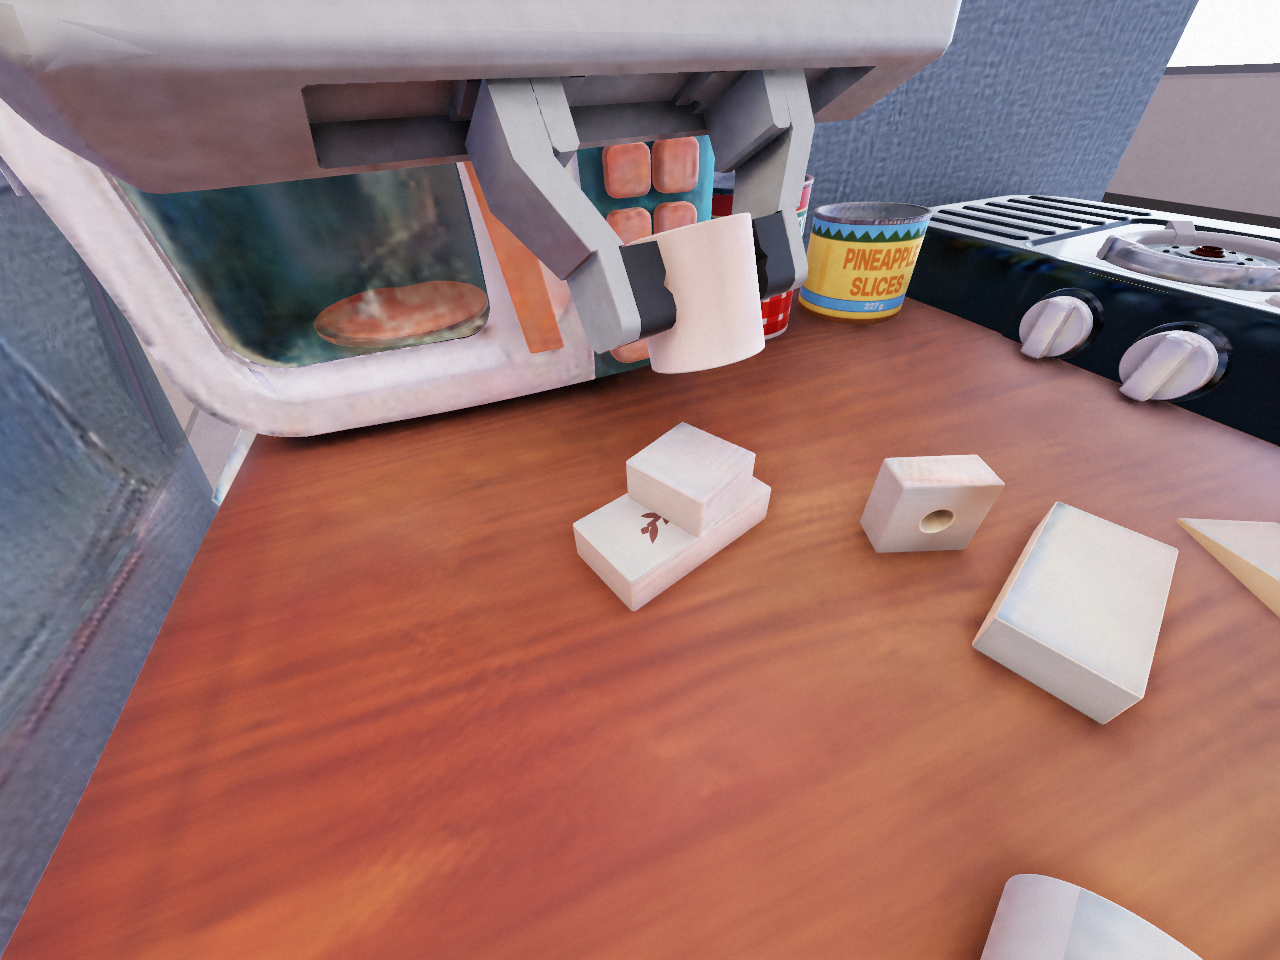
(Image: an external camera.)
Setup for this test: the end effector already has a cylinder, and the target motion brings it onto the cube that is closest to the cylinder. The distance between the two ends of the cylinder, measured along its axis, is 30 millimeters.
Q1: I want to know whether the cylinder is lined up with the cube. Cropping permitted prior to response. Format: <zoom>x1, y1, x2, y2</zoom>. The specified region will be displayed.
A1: <zoom>410, 140, 920, 650</zoom>
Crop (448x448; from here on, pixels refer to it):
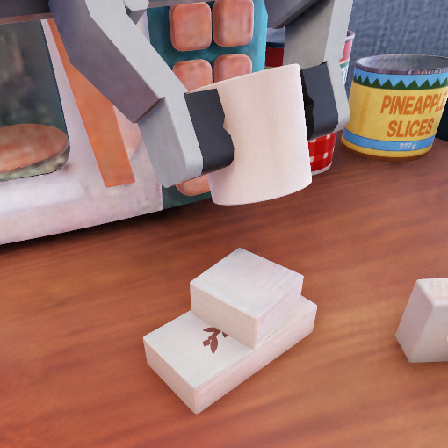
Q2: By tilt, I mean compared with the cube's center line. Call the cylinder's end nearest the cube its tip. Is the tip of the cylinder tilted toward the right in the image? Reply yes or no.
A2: yes
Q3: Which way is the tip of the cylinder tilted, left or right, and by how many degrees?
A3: Right, 13 degrees
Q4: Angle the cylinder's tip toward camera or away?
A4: away
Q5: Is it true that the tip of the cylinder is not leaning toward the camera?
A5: No
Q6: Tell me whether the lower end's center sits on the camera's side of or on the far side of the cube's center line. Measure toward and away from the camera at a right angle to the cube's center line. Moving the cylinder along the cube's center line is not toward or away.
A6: Camera's side
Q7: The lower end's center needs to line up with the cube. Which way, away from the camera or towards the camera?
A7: Away
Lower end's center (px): [261, 190]
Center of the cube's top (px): [246, 278]
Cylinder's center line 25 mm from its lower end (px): [246, 98]
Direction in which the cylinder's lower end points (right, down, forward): [0.22, 0.89, 0.40]
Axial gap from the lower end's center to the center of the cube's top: 35.6 mm
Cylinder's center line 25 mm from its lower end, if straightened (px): [267, 98]
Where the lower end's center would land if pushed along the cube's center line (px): [254, 285]
